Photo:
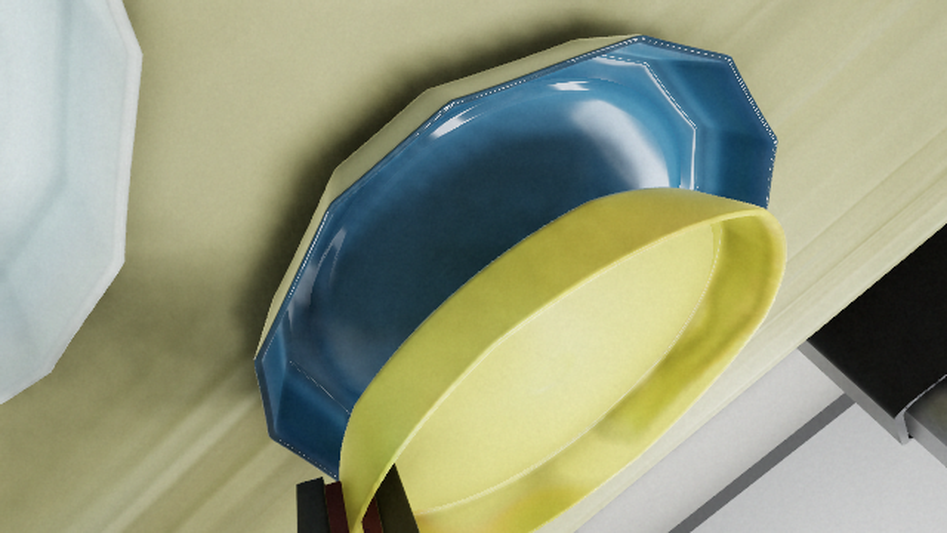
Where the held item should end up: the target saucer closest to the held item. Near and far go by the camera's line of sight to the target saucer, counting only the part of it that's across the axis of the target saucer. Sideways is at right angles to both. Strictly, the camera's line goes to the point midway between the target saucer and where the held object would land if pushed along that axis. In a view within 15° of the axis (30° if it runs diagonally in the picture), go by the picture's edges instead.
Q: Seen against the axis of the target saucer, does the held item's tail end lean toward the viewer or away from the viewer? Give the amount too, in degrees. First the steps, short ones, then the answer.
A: If it were straight, the held item would be seen about 62° from end-on
It's seen about 67° from end-on
Its tail end leans 67 - 62 = 5° away from the viewer, so its leading end points toward the viewer
=> away, 5°
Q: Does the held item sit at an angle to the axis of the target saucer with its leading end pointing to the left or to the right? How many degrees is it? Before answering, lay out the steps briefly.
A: Leading end at (544, 367)
10 mm back along its center line: (571, 400)
If it were straight, that would be at (568, 401)
The difference has a component of 2.8 px to the right
At about 4.61 px/mm, that's 2.8 / 4.61 = 0.6 mm
Its tail end leans asin(0.6 / 10) = 3° that way, so its leading end points to the left
=> left, 3°
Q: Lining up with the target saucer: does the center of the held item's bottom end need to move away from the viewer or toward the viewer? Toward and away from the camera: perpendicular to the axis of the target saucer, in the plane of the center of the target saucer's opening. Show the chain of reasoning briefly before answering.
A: Leading end at (544, 367), target saucer at (548, 315)
Gap along the axis ≈ 13.9 mm
Pushed straight in, it lands at (514, 324)
Its miss has a component of 12.7 px toward the viewer
Scale that way ≈ 2.17 px/mm
Offset = 12.7 / 2.17 = 5.9 mm
=> away
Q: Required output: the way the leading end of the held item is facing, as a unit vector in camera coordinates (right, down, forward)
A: [-0.52, -0.64, 0.57]
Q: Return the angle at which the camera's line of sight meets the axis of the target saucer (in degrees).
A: 59°
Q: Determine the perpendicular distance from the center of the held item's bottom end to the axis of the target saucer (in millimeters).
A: 9.9 mm
